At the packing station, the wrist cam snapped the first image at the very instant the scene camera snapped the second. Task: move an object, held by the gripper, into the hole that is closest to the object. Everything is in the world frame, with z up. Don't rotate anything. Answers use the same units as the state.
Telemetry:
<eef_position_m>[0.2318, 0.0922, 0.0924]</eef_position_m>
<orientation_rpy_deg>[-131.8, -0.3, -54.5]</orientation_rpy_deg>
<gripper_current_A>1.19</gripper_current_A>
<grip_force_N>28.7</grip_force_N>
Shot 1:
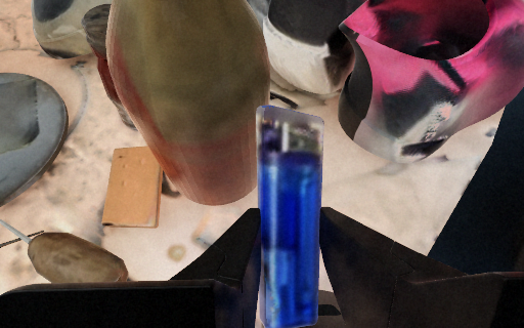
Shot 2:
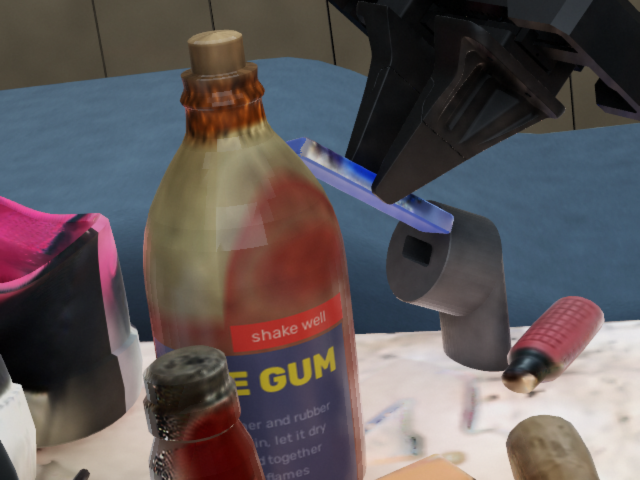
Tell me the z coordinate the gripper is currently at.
0.0924 m

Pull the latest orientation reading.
[-131.8, -0.3, -54.5]
